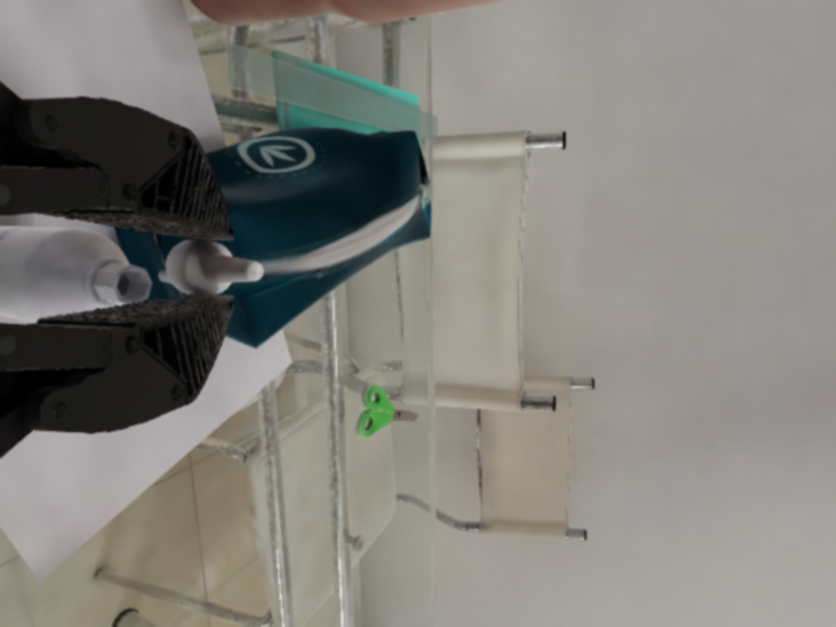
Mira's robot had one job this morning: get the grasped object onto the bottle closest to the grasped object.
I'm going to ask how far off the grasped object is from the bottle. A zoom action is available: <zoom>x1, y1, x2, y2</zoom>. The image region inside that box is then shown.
<zoom>70, 130, 320, 380</zoom>
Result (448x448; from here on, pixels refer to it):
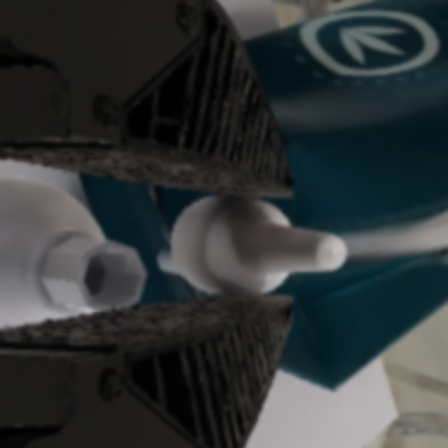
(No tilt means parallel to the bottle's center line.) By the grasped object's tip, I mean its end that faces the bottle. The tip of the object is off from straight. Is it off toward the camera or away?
away
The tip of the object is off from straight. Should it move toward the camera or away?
toward
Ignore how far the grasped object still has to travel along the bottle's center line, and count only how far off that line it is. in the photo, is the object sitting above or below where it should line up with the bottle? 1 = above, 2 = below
1
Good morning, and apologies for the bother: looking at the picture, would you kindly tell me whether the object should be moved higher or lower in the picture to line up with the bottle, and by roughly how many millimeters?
Lower, by 8.5 mm
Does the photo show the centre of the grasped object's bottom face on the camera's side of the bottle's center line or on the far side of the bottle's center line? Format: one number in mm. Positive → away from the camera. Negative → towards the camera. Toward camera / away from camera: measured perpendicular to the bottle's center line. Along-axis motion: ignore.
11.5
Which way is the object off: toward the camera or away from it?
Away from the camera, 11.5 mm.
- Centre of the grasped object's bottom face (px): [218, 245]
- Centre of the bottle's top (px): [112, 277]
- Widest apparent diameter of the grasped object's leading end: 99 px
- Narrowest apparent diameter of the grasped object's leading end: 95 px
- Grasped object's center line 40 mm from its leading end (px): [326, 252]
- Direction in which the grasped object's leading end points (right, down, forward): [-0.74, -0.09, 0.66]
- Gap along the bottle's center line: 15.3 mm
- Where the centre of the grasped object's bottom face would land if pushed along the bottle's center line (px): [168, 241]
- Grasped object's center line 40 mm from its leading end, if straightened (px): [368, 257]
